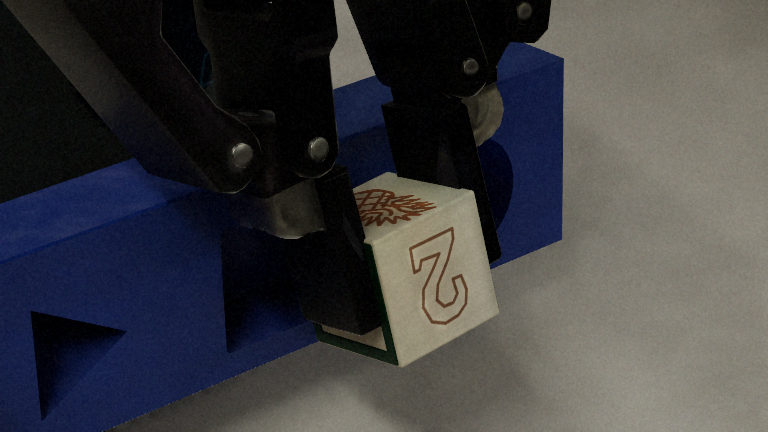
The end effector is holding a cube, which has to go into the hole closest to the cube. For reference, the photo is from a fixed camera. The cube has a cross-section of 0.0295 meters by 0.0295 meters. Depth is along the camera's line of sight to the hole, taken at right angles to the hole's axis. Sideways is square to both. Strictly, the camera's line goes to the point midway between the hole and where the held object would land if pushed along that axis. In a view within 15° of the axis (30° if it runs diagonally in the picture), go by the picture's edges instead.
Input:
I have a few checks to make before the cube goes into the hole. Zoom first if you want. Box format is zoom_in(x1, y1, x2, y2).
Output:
zoom_in(180, 50, 520, 390)
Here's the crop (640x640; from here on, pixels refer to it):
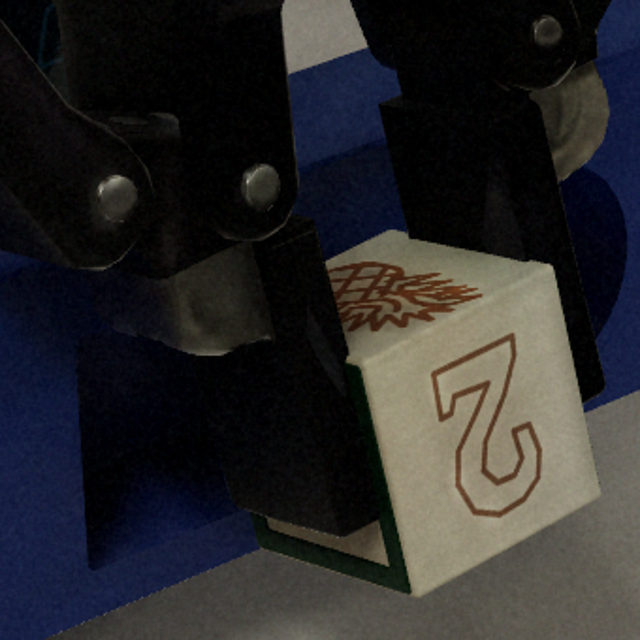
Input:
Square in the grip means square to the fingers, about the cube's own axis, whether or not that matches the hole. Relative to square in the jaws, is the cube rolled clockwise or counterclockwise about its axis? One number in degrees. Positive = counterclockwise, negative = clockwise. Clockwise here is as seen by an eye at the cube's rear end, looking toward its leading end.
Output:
-1
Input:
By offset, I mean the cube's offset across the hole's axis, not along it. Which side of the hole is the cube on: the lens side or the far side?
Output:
the far side
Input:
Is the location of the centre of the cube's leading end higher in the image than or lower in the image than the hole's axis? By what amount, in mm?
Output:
higher, 10.8 mm
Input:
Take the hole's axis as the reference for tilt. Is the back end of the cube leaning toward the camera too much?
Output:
Yes
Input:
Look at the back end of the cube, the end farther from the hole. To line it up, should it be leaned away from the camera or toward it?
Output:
Away
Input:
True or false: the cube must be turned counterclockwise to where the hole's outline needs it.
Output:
False
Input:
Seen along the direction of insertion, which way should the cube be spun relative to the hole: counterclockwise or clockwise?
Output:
It should be spun clockwise.
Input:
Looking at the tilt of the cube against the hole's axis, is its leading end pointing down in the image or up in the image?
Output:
down
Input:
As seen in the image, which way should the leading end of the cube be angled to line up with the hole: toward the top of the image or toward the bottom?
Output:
top
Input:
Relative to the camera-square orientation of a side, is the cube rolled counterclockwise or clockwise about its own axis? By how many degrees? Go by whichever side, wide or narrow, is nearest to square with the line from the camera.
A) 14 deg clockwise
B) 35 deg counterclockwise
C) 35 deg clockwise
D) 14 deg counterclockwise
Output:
B
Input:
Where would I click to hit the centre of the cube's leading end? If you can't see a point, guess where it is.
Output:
(324, 387)
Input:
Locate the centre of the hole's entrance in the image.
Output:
(185, 417)
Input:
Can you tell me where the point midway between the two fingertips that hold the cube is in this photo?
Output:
(424, 455)
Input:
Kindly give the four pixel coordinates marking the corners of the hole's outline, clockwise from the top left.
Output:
(74, 340), (281, 263), (289, 490), (88, 573)
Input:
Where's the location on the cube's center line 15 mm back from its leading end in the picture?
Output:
(405, 409)
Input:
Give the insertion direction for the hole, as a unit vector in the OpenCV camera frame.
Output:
[-0.64, -0.32, 0.70]
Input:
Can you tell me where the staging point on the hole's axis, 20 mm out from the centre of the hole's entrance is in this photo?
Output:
(291, 475)
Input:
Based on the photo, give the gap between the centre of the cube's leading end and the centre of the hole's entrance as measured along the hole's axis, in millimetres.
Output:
10.8 mm
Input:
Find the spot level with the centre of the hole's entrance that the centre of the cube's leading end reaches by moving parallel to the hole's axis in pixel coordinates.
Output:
(266, 357)
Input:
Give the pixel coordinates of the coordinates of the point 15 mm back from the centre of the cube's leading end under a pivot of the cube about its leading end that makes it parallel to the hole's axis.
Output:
(407, 430)
